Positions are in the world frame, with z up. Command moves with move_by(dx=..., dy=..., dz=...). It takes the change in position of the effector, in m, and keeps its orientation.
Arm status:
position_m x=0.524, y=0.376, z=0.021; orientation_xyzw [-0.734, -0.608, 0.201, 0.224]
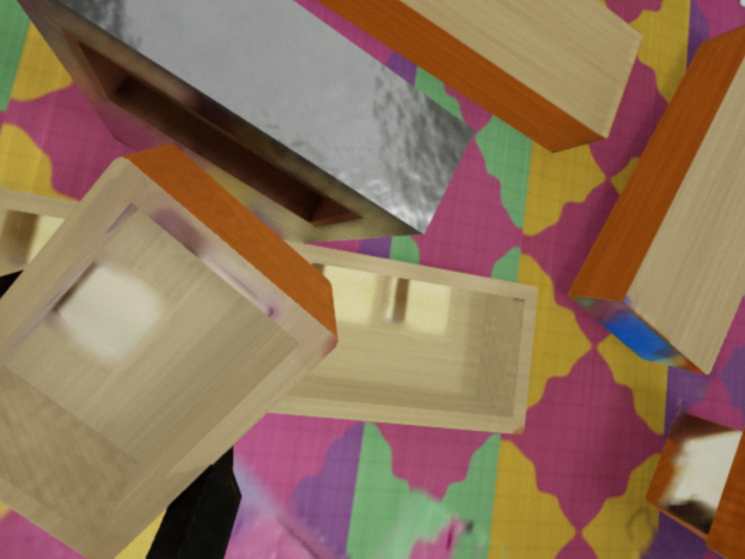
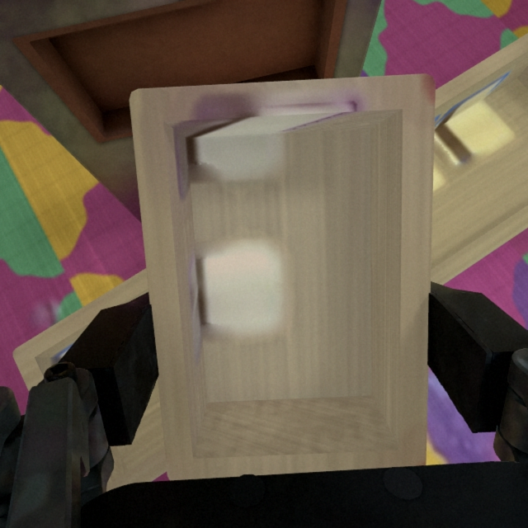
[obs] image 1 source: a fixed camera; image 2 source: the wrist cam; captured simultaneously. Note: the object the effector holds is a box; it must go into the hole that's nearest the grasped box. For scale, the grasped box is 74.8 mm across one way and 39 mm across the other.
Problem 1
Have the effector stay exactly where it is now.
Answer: move_by(dx=0.000, dy=0.000, dz=0.000)
